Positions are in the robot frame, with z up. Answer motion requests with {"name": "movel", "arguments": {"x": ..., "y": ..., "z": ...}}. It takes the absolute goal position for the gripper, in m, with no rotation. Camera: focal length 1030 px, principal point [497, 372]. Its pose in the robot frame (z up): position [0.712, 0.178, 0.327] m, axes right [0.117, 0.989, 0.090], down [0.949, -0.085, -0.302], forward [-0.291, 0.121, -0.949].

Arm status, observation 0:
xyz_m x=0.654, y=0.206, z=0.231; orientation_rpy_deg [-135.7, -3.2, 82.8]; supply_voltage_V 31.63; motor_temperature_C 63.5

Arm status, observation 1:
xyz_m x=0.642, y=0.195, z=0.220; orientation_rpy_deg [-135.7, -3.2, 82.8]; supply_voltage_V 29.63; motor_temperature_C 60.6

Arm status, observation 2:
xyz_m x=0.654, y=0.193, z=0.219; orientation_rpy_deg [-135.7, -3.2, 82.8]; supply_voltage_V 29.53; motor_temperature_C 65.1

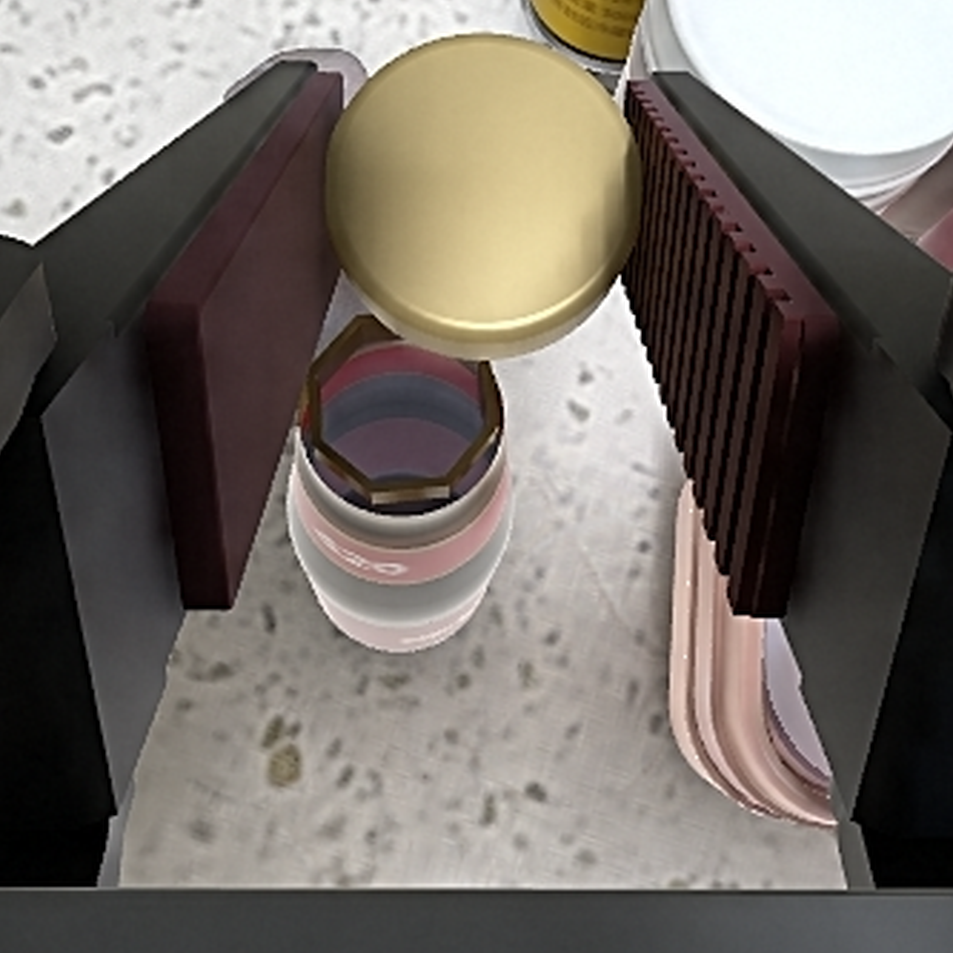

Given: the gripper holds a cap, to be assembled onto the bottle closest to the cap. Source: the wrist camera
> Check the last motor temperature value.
65.1 C
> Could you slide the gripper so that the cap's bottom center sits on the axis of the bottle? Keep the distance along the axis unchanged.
{"name": "movel", "arguments": {"x": 0.665, "y": 0.183, "z": 0.219}}
